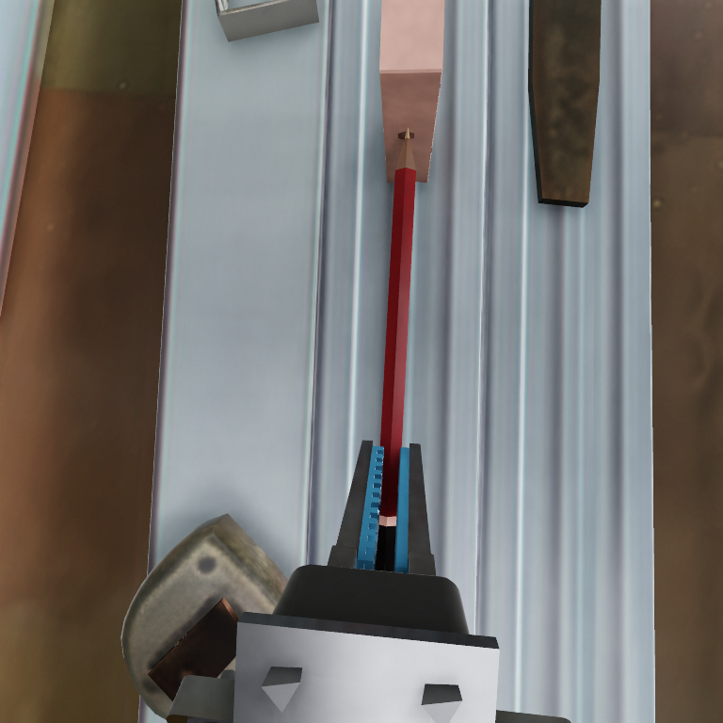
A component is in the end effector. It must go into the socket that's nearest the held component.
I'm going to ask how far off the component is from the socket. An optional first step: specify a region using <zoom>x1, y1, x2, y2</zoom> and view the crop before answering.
<zoom>320, 50, 460, 190</zoom>
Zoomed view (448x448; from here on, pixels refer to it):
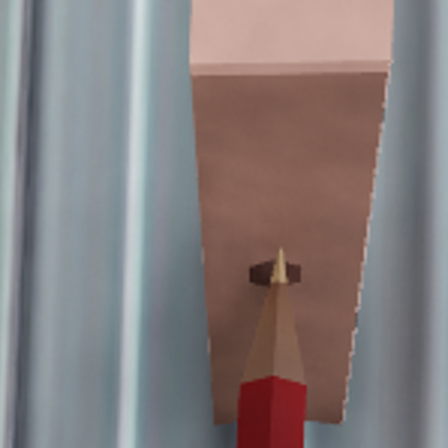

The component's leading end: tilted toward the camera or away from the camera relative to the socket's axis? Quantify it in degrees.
0.7 degrees away

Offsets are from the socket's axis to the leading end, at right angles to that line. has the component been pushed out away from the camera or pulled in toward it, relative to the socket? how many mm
pulled in toward the camera, 7.3 mm

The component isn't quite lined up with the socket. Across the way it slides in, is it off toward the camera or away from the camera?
toward

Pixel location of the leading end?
(280, 250)

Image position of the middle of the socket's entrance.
(274, 274)

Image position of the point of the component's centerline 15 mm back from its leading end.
(273, 384)

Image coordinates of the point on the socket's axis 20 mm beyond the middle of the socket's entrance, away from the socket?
(269, 447)

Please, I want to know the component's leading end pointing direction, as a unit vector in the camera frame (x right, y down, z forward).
[0.06, -1.00, 0.06]

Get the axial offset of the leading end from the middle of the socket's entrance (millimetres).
1.2

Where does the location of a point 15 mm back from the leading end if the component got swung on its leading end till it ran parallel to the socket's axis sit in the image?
(276, 385)

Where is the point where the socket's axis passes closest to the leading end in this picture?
(274, 284)
